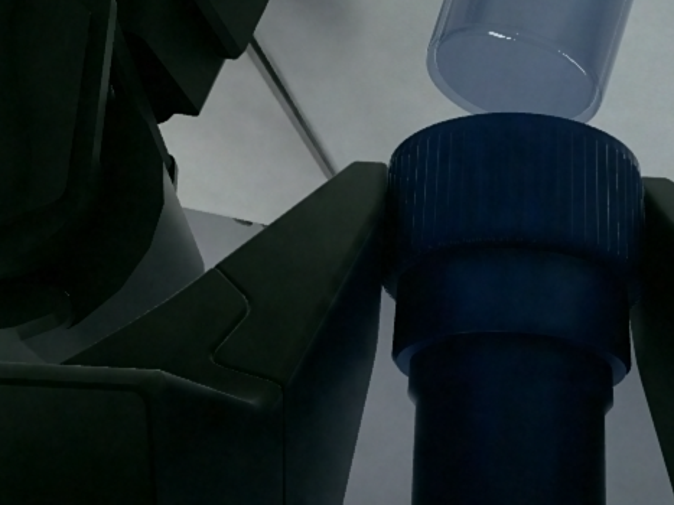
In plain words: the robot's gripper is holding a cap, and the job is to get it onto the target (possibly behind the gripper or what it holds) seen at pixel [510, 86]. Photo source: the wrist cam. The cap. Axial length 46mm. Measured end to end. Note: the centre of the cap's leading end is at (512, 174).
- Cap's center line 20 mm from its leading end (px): (510, 350)
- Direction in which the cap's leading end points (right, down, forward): [0.07, -0.84, 0.53]
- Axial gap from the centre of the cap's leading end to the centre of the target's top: 8.1 mm
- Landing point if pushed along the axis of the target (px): (530, 113)
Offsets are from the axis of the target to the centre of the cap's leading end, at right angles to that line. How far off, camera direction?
4.6 mm too far from the camera.
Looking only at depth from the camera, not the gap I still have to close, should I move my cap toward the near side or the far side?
Toward the near side.
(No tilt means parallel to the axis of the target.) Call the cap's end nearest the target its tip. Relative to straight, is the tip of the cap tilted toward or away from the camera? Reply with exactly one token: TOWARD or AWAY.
AWAY
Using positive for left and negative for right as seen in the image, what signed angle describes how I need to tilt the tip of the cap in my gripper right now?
-14°
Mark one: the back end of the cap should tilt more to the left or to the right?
left
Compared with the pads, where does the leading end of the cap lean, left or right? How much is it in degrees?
1 degree right
